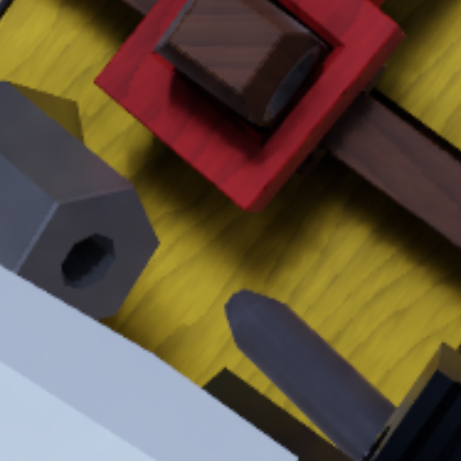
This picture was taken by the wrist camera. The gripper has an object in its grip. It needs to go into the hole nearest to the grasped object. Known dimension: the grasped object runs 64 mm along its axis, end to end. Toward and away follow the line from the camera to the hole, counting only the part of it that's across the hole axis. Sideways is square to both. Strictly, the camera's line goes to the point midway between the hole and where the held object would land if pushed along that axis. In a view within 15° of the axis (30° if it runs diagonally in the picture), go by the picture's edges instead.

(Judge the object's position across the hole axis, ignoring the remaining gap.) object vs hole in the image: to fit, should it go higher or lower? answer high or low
low

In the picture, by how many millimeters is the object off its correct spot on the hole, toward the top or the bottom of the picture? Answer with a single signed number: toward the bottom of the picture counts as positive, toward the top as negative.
-8 mm

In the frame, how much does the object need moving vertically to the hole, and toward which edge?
8 mm, toward the bottom edge

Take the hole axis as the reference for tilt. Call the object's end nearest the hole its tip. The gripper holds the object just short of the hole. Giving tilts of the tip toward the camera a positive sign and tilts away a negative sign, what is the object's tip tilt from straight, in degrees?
-5°

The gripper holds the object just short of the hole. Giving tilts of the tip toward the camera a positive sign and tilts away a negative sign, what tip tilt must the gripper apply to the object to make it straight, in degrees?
+5°

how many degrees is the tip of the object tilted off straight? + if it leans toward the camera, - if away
-5°

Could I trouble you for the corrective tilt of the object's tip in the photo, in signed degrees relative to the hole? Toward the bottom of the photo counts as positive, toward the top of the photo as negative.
+3°
